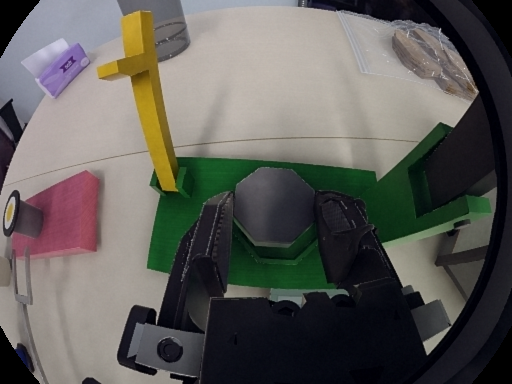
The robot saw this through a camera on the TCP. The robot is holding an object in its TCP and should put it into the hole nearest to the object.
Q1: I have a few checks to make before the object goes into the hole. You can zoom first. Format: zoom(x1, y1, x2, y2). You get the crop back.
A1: zoom(170, 130, 330, 290)
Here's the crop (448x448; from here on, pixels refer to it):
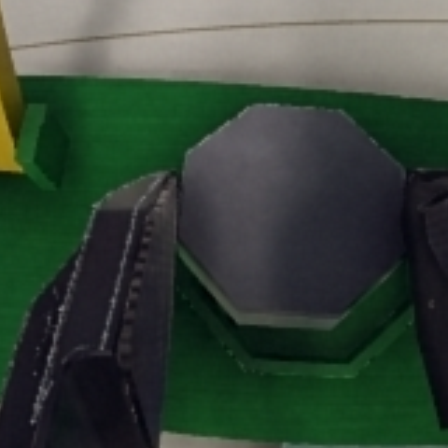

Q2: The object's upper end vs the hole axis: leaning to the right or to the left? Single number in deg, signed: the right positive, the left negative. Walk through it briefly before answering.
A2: Bottom at [289, 224]
10 mm back along its center line: [294, 205]
If it were straight, that would be at [292, 209]
The difference has a component of 0.1 px to the right
At about 5.2 px/mm, that's 0.1 / 5.2 = 0.0 mm
Its upper end leans asin(0.0 / 10) = 0° that way
So: 0

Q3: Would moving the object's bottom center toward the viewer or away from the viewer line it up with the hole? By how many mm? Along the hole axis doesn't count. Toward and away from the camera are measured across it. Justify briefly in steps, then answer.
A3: Bottom at [289, 224], hole at [307, 249]
Gap along the axis ≈ 4.7 mm
Pushed straight in, it lands at [288, 230]
Its miss has a component of 13.2 px away from the viewer
Scale that way ≈ 4.47 px/mm
Offset = 13.2 / 4.47 = 3.0 mm
So: 3.0 mm toward

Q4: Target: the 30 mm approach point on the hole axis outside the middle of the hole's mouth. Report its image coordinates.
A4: [323, 206]

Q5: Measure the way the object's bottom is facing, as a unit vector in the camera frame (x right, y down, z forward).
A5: [-0.01, 0.45, 0.90]

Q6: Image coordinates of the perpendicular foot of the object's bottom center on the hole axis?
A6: [309, 244]

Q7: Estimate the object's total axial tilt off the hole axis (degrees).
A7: 5
